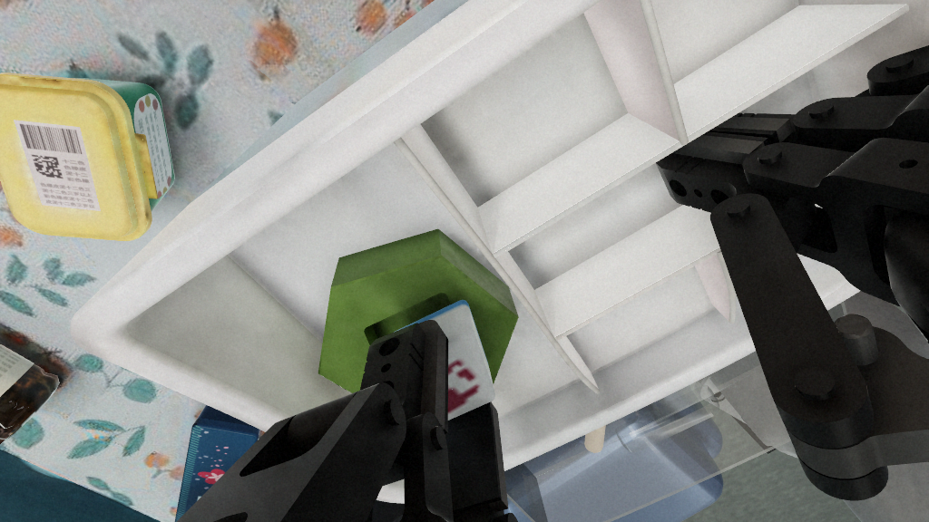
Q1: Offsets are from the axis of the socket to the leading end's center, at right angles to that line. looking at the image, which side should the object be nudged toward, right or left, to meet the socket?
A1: left

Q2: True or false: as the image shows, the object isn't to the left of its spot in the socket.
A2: True
